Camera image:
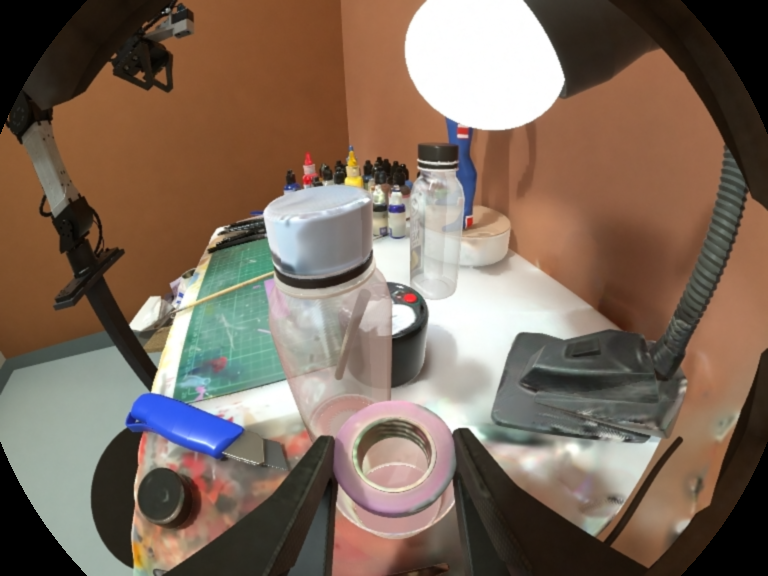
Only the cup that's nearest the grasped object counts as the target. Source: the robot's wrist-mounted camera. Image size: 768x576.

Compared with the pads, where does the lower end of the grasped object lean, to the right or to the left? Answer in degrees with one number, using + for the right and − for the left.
0
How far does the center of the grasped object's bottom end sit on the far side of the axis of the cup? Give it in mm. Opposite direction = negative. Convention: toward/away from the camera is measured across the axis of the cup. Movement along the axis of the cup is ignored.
0.3
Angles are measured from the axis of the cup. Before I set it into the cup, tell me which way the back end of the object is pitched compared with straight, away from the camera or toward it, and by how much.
Toward the camera by 5°
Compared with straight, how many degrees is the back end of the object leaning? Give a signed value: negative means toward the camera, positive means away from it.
-5°
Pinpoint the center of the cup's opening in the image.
(394, 471)
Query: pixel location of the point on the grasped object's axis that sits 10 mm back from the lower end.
(394, 459)
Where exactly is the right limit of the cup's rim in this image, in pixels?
(460, 465)
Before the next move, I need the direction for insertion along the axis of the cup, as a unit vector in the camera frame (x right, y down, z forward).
[0.04, 0.83, 0.56]
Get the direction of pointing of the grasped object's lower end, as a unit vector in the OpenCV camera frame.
[0.04, 0.78, 0.62]
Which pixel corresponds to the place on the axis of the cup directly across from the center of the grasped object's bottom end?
(394, 466)
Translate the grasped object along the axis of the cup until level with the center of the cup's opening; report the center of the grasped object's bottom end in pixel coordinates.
(395, 470)
